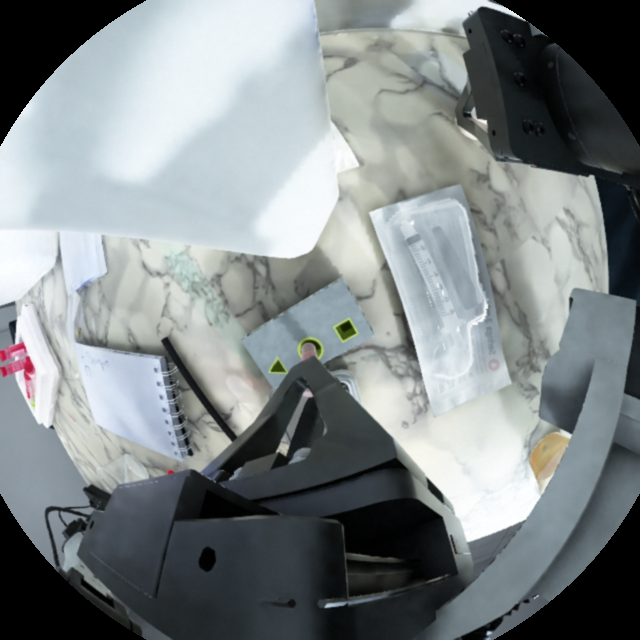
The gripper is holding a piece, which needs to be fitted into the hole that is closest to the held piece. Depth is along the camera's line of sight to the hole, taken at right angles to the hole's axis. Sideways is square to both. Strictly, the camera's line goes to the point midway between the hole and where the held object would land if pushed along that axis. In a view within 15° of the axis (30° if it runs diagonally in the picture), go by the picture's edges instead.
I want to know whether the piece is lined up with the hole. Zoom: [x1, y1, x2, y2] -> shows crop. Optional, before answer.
[260, 290, 360, 390]
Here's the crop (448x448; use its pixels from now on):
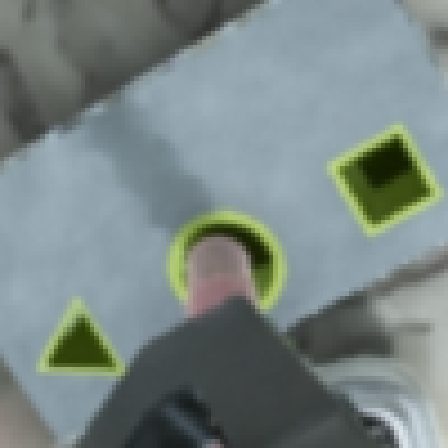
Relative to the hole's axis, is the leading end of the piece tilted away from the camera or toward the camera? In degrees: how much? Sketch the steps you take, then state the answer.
Leading end at [217, 262]
10 mm back along its center line: [222, 306]
If it were straight, that would be at [205, 289]
The difference has a component of 10.8 px away from the camera
At about 7.77 px/mm, that's 10.8 / 7.77 = 1.4 mm
Its rear end leans asin(1.4 / 10) = 8° that way, so its leading end points toward the camera
Answer: toward, 8°
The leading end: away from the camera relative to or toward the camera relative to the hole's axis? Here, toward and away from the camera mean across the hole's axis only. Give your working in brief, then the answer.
Leading end at [217, 262], hole at [226, 268]
Gap along the axis ≈ 2.8 mm
Pushed straight in, it lands at [220, 255]
Its miss has a component of 9.5 px toward the camera
Scale that way ≈ 7.24 px/mm
Offset = 9.5 / 7.24 = 1.3 mm
Answer: toward
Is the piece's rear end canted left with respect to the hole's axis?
no
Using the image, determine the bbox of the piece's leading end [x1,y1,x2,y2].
[186, 236, 248, 288]
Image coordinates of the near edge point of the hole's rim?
[245, 226]
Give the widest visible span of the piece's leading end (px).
62 px
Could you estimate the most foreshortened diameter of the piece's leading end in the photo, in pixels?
52 px
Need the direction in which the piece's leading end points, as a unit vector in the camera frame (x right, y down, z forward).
[-0.09, -0.43, 0.90]
